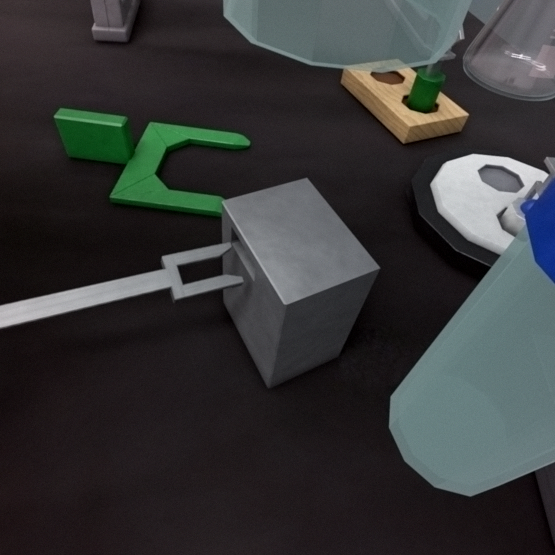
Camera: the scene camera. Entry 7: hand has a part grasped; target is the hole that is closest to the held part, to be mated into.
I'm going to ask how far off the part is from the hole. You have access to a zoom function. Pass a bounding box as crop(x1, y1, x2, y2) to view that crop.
crop(60, 210, 280, 430)
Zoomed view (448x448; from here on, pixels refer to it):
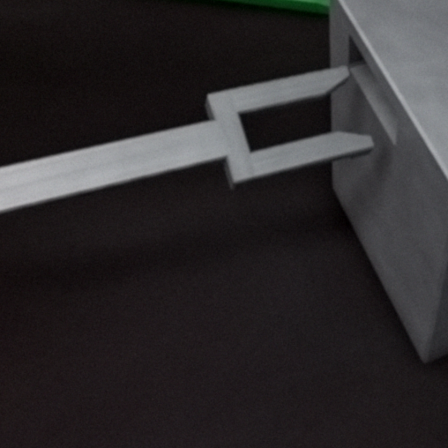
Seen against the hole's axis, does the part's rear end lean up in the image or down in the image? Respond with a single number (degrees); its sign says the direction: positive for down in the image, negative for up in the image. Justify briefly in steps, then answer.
Leading end at (358, 109)
30 mm back along its center line: (163, 155)
If it were straight, that would be at (167, 173)
The difference has a component of 18.4 px up in the image
At about 7.03 px/mm, that's 18.4 / 7.03 = 2.6 mm
Its rear end leans asin(2.6 / 30) = 5° that way, so its leading end points down in the image
Answer: -5
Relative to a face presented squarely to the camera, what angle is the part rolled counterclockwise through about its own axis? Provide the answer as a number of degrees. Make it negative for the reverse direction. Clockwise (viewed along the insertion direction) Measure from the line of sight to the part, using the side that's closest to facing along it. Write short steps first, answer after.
Across its leading end, its midline runs from (344, 69) to (372, 150)
Square to the camera, that would run from (348, 65) to (369, 153)
So it's rolled about 16° counterclockwise
Answer: 16
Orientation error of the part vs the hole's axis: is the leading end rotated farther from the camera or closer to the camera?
Farther
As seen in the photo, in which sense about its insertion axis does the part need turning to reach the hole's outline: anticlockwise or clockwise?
anticlockwise
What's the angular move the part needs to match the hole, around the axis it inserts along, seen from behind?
22 degrees counterclockwise
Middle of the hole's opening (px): (371, 89)
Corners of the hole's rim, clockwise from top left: (348, 32), (398, 114), (395, 146), (348, 66)
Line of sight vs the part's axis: 70°
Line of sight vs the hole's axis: 73°
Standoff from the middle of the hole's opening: 3.2 mm
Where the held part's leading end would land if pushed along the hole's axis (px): (377, 103)
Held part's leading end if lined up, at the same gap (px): (353, 95)
